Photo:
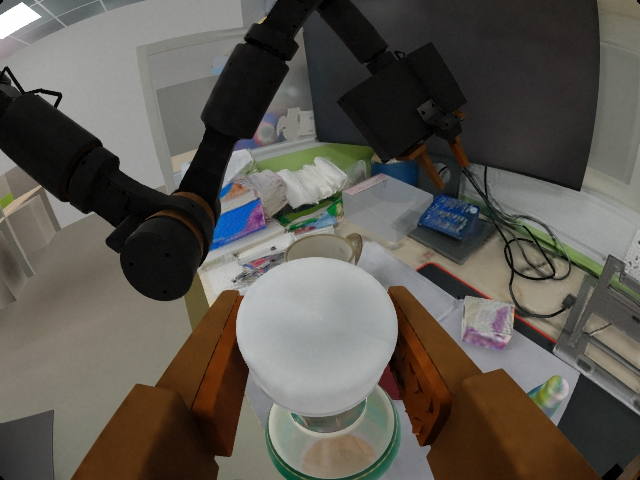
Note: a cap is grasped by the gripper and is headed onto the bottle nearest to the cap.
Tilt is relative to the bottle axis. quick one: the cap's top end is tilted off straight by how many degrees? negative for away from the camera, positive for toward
+12°
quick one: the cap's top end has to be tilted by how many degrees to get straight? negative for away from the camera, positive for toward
-12°
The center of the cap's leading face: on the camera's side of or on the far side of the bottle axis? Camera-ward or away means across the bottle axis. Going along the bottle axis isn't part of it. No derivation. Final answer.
camera's side
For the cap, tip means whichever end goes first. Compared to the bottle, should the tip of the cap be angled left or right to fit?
Right.
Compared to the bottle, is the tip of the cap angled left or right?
Left.
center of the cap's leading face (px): (316, 350)
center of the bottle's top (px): (323, 385)
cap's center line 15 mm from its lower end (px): (317, 318)
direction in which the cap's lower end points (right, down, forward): [-0.02, 0.72, 0.69]
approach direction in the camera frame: [0.09, 0.84, 0.54]
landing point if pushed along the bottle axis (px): (325, 397)
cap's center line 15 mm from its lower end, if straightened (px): (308, 305)
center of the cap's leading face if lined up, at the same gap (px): (315, 335)
